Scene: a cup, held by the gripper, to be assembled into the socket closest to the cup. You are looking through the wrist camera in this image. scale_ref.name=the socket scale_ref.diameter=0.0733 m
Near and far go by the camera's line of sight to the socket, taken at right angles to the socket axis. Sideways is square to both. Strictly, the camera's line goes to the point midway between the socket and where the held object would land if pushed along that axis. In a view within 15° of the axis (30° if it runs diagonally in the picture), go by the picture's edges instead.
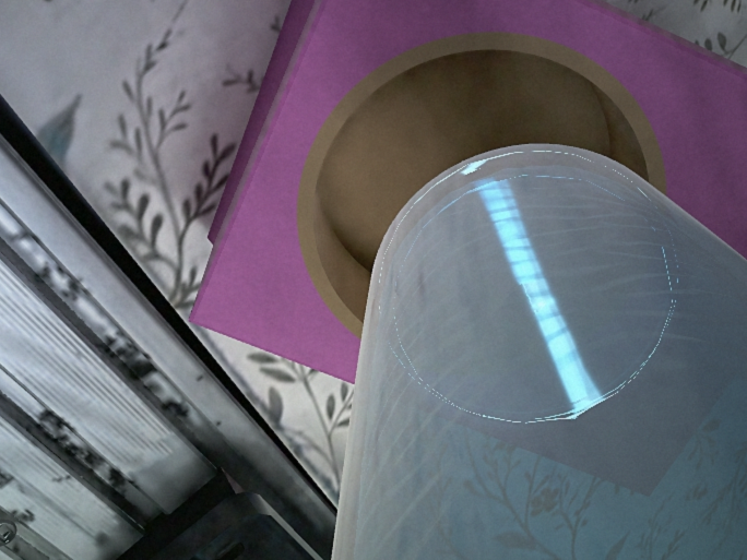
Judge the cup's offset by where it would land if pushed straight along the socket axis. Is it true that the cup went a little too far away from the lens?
Yes

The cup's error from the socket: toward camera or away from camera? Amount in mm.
Away from camera, 15.1 mm.

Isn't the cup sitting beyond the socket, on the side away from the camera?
Yes

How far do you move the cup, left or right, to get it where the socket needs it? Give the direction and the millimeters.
3.4 mm left
